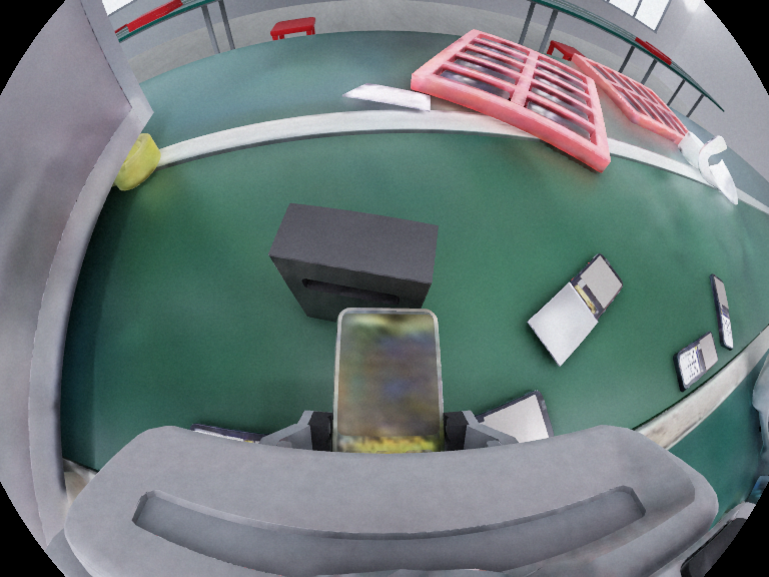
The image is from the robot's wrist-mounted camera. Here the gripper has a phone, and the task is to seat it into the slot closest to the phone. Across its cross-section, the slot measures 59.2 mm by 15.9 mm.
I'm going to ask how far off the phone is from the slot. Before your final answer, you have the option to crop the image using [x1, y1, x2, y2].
[230, 240, 530, 540]
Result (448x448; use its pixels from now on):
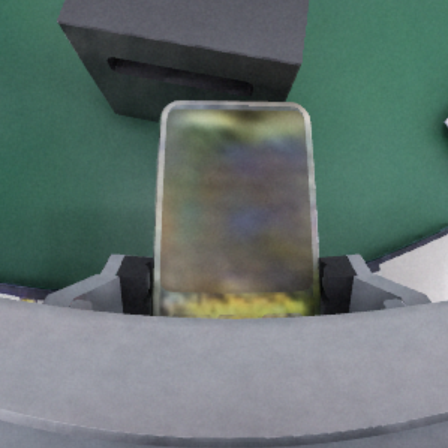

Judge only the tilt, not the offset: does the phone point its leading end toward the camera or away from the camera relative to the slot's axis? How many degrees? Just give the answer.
6° away

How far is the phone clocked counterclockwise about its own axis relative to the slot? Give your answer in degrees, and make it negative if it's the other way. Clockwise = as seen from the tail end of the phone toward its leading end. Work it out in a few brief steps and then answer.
Across its leading end, its midline runs from (170, 103) to (298, 105)
Matched to the slot, that would run from (170, 103) to (298, 105)
So it's rolled about 0°
So: 0

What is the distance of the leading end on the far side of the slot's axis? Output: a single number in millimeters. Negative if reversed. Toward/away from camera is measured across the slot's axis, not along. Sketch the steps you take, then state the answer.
Leading end at (235, 104), slot at (179, 77)
Gap along the axis ≈ 7.4 mm
Pushed straight in, it lands at (238, 87)
Its miss has a component of 2.9 px toward the camera
Scale that way ≈ 0.94 px/mm
Offset = 2.9 / 0.94 = 3.1 mm
So: -3.1

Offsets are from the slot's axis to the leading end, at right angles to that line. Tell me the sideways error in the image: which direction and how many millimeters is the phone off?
Right, 23.6 mm
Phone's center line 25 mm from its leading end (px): (235, 167)
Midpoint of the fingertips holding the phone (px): (235, 274)
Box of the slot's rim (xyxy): [104, 55, 254, 97]
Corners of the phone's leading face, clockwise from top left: (169, 97), (301, 99), (296, 111), (171, 109)
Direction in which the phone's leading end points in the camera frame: [0.00, -0.88, 0.47]
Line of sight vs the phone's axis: 66°
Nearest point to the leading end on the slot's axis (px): (174, 94)
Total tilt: 11°
